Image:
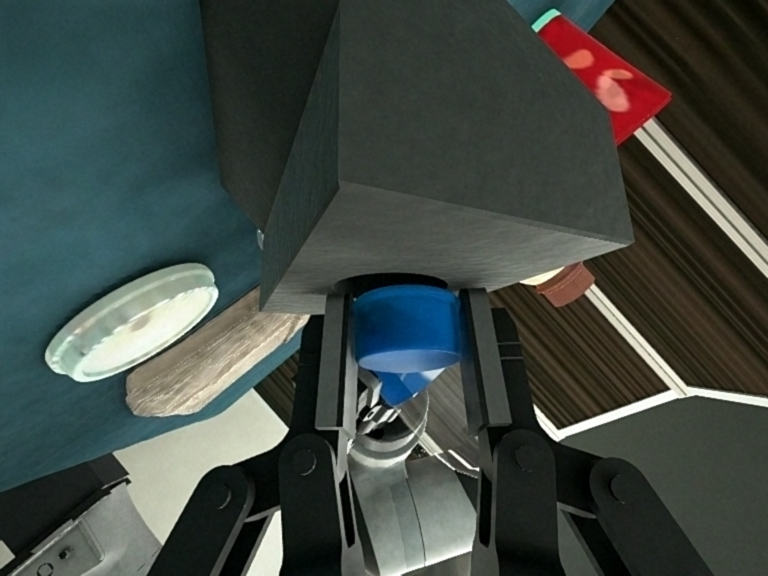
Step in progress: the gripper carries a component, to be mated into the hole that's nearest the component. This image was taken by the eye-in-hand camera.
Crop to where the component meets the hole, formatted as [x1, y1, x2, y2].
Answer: [270, 210, 560, 500]
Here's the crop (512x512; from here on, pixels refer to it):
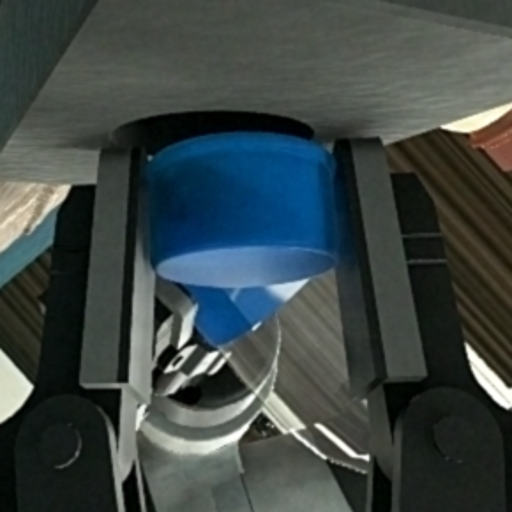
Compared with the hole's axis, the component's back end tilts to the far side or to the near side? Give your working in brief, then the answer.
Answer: If it were straight, the component would be seen about 79° from end-on
It's seen about 67° from end-on
Its back end leans 79 - 67 = 12° to the near side, so its leading end points to the far side
=> Near side
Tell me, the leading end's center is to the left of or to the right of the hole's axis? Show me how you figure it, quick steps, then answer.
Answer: Leading end at (240, 168), hole at (212, 138)
Gap along the axis ≈ 4.8 mm
Pushed straight in, it lands at (239, 140)
Its miss has a component of 27.2 px right
Scale that way ≈ 5.82 px/mm
Offset = 27.2 / 5.82 = 4.7 mm
=> Right
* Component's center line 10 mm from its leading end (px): (242, 224)
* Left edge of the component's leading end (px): (144, 170)
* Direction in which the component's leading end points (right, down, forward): [-0.01, -0.90, 0.43]
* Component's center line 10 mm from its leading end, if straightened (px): (242, 226)
